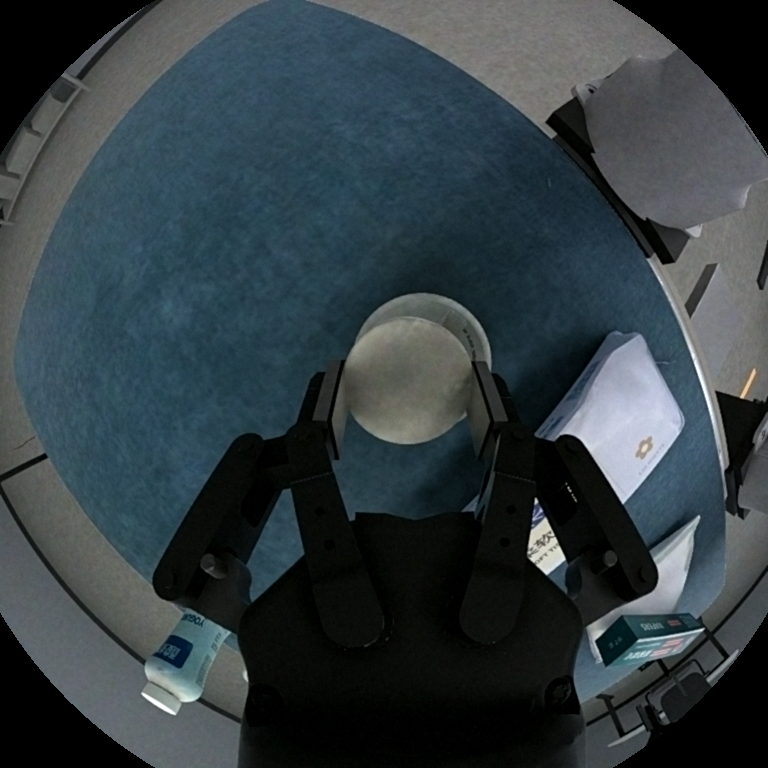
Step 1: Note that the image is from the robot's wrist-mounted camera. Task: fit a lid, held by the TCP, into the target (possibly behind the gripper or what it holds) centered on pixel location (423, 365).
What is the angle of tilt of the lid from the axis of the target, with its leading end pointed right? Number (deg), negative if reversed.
-0.7
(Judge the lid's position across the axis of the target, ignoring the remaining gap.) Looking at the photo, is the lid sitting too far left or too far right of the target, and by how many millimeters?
Too far left, 9 mm
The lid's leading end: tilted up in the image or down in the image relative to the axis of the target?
Up
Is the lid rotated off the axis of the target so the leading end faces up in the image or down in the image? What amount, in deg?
6.5° up
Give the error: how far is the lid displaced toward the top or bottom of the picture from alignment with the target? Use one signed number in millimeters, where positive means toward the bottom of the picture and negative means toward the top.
+2 mm
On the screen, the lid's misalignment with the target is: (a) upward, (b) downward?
(b) downward
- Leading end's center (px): (406, 373)
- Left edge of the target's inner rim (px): (357, 364)
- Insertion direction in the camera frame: [0.04, -0.18, 0.98]
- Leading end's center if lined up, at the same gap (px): (425, 368)
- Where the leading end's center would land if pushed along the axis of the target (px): (405, 369)
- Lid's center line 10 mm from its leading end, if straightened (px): (407, 376)
